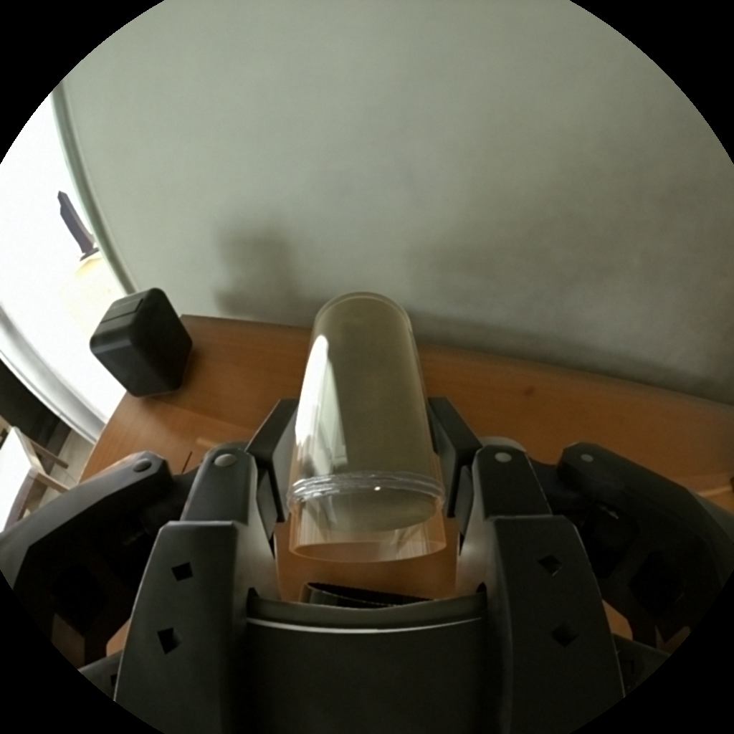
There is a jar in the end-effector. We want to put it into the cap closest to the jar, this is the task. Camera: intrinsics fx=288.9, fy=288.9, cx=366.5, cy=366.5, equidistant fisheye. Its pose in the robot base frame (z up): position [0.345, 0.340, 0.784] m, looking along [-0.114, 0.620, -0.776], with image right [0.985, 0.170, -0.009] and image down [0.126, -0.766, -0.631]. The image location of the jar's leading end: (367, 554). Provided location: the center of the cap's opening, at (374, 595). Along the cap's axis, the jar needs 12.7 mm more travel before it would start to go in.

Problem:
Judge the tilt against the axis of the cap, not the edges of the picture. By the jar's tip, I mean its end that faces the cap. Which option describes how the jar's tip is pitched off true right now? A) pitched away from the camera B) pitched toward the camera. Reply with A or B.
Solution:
B
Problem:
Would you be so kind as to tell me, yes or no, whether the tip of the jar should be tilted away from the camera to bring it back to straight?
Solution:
Yes
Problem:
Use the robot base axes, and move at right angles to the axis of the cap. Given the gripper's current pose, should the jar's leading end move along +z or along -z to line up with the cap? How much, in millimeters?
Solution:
Hard to tell from this view: somewhere between 29.0 mm -z and 14.0 mm -z. A closer look or another angle would help.
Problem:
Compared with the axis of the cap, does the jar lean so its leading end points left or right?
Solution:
right
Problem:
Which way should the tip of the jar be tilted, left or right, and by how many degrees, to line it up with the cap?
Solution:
Left, 11 degrees
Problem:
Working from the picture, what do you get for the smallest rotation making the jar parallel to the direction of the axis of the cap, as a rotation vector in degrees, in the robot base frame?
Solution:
[5, 0, -11]
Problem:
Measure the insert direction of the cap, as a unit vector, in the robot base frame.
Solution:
[0.00, -1.00, 0.01]
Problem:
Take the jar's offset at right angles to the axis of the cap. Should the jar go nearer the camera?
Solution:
No
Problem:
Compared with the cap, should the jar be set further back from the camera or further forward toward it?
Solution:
Further back
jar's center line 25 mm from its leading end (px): (365, 469)
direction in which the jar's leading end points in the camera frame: [0.03, 0.71, -0.71]
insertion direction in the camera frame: [-0.17, 0.76, -0.63]
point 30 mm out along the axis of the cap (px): (389, 509)
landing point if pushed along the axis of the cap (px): (359, 600)
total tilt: 12 degrees
